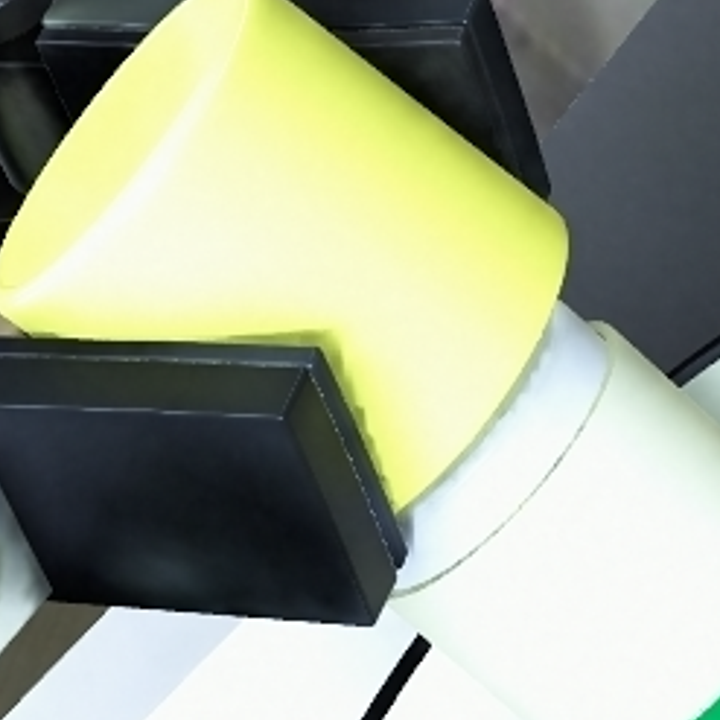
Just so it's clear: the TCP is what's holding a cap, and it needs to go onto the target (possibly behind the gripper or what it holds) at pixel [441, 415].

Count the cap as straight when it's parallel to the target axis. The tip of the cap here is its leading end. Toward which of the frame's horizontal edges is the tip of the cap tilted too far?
Toward the top edge
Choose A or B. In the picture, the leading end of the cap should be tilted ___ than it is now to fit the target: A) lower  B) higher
A
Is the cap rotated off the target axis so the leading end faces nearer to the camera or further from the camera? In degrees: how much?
4.7 deg further
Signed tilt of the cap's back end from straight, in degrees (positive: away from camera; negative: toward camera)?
-4.7°
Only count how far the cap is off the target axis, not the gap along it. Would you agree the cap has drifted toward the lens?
Yes
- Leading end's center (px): [430, 372]
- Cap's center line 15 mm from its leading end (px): [274, 254]
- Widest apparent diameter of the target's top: 329 px
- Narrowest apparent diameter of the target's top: 93 px
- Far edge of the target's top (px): [408, 386]
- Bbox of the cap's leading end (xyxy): [300, 208, 570, 544]
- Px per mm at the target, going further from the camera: 3.7
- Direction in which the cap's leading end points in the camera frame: [0.75, 0.57, 0.32]
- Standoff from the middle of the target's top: 3.3 mm
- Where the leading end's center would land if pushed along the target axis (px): [463, 400]
